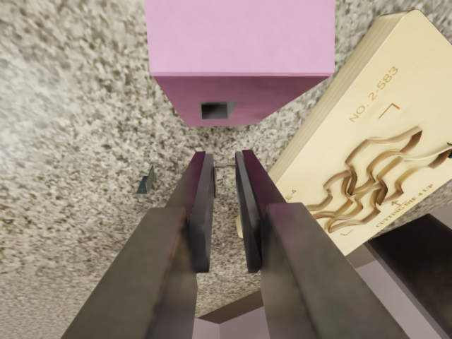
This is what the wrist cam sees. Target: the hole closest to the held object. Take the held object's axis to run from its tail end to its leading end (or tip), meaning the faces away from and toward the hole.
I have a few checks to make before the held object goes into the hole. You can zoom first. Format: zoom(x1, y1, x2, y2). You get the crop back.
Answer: zoom(150, 60, 290, 200)
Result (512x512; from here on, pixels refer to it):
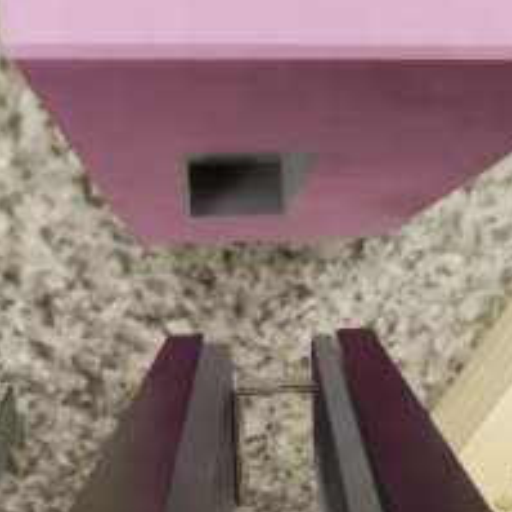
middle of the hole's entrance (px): (243, 190)
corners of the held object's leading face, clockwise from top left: (237, 377), (305, 375), (324, 385), (229, 389)
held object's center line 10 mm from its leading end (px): (276, 465)
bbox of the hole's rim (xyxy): [184, 154, 317, 216]
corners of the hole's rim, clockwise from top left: (184, 156), (317, 154), (283, 214), (191, 216)
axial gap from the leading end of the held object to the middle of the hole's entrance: 22.7 mm
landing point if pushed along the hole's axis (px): (265, 183)
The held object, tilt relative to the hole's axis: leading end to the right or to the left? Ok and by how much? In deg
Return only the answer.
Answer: 0 degrees
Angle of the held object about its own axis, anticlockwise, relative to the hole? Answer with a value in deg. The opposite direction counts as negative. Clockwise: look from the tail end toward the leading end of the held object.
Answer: 4
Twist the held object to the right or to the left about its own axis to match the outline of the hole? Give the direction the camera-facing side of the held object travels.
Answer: right
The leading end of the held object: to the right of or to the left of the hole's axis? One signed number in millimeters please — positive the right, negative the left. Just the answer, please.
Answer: 2.6
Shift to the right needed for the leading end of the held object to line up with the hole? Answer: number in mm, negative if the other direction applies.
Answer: -2.6
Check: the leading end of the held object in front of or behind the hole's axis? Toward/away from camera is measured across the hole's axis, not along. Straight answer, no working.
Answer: in front
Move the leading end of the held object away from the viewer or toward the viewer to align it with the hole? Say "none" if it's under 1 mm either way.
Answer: away
